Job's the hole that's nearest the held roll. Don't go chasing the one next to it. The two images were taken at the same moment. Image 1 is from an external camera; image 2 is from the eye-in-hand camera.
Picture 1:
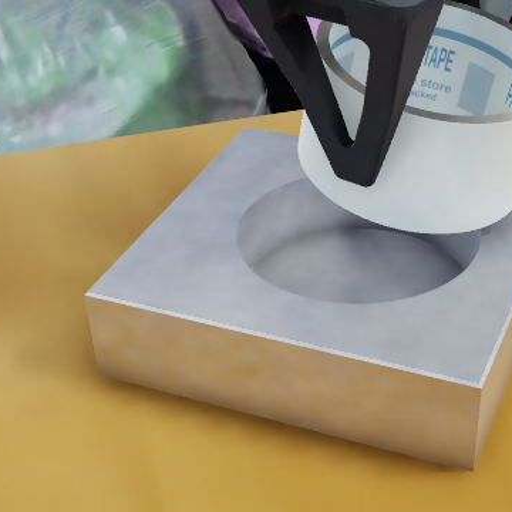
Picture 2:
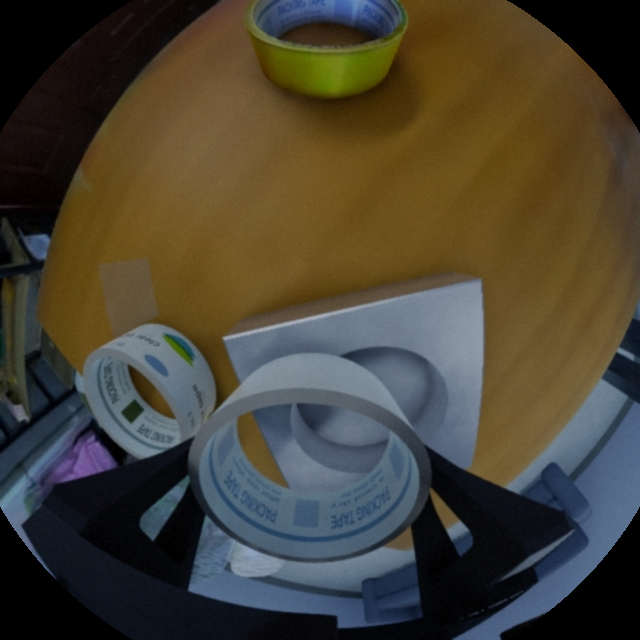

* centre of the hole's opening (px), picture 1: (357, 231)
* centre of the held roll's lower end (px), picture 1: (410, 161)
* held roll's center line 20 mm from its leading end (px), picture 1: (422, 115)
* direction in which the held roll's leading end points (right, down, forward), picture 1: [-0.14, 0.71, 0.69]
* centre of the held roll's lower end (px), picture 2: (312, 437)
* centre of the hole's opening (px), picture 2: (372, 421)
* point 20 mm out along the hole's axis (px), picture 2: (379, 446)
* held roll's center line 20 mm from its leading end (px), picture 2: (310, 461)
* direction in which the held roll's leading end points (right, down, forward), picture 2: [0.02, -0.08, 1.00]
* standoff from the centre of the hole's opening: 14.6 mm
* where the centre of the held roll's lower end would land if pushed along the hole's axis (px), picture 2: (313, 419)
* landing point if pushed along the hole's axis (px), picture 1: (409, 195)

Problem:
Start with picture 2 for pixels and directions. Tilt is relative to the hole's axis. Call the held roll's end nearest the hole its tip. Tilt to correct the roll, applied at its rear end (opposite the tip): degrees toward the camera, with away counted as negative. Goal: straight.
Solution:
-11°

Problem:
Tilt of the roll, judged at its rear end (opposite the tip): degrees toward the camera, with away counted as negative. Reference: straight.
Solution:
11°

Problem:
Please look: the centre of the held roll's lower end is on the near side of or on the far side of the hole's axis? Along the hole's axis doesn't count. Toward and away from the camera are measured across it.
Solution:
near side

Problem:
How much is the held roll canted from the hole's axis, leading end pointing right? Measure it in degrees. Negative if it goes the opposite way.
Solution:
-1

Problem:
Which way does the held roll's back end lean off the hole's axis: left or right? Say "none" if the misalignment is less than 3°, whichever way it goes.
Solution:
none

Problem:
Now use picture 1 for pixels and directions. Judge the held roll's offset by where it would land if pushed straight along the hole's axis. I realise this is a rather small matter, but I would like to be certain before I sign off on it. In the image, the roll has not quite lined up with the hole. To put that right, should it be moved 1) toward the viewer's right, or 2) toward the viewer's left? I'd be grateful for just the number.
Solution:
2

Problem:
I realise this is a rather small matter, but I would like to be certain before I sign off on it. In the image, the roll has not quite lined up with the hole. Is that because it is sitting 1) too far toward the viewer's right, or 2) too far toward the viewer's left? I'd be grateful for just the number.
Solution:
1
